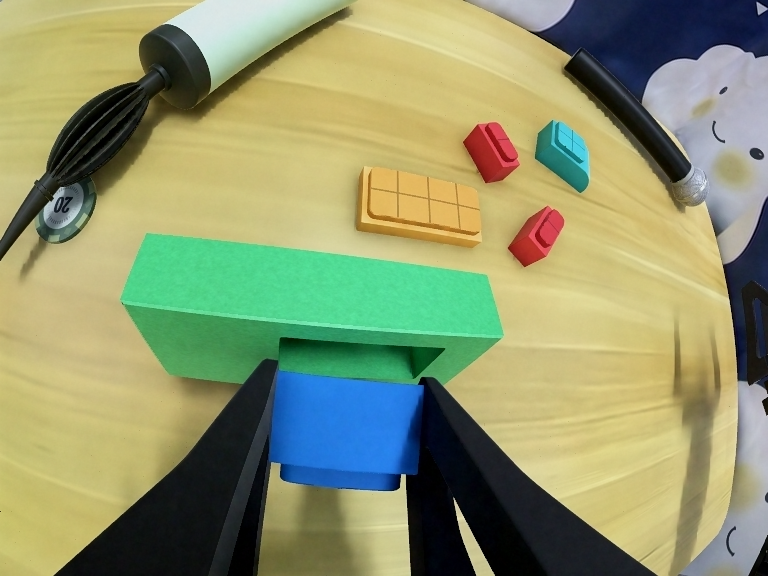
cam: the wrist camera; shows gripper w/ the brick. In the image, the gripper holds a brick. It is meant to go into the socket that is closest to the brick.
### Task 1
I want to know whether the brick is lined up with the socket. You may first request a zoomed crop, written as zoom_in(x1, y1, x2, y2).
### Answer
zoom_in(220, 226, 570, 576)
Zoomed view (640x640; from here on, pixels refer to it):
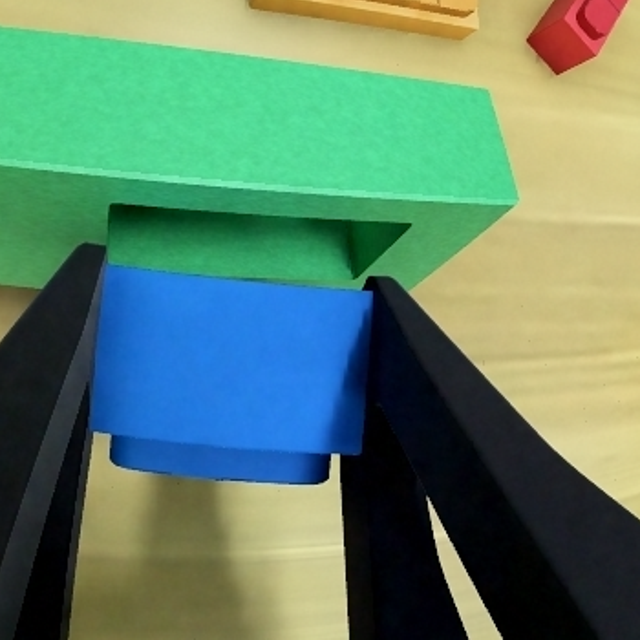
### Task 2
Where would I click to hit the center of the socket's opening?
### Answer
(250, 249)
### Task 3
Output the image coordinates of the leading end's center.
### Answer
(235, 282)
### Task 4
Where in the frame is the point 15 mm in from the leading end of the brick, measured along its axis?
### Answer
(224, 402)
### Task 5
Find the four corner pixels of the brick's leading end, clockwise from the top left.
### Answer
(98, 262), (375, 291), (347, 295), (118, 271)
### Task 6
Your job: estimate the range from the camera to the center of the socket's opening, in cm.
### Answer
8.1 cm
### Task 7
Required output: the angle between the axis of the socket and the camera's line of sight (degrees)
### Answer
68
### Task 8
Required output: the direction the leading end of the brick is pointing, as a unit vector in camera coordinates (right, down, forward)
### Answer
[0.08, -0.94, 0.32]
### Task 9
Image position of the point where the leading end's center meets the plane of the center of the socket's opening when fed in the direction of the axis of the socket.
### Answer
(234, 249)
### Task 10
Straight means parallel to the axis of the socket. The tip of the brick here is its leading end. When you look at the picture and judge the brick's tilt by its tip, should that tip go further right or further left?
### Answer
The tip should go further left.
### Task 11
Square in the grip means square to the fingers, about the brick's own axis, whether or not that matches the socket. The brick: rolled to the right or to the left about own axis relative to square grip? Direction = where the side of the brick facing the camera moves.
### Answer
Left
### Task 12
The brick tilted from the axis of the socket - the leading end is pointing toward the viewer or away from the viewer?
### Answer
Toward
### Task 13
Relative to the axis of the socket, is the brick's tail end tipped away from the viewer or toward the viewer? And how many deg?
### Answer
17 deg away
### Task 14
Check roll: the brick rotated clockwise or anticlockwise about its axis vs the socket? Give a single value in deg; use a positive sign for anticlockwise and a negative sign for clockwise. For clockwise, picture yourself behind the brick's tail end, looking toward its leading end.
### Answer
+9
